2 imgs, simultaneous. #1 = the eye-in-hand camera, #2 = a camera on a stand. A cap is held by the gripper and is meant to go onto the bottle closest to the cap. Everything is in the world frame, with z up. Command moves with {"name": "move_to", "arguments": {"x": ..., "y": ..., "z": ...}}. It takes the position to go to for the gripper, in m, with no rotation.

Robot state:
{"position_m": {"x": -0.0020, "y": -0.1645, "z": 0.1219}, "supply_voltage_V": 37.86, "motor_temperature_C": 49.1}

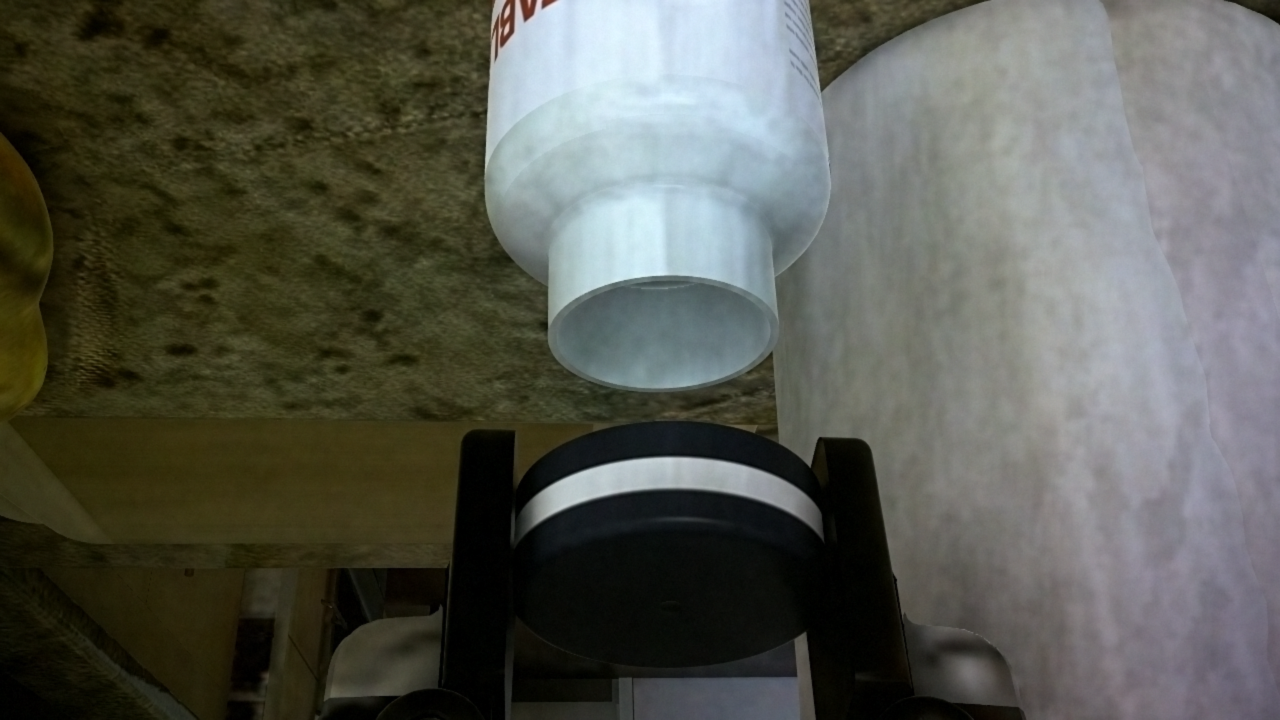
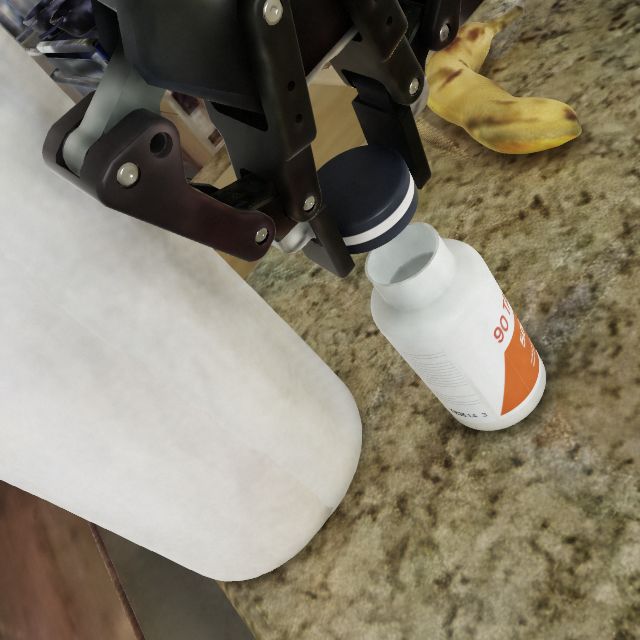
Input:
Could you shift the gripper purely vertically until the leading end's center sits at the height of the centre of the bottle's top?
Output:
{"name": "move_to", "arguments": {"x": -0.0020, "y": -0.1645, "z": 0.0988}}
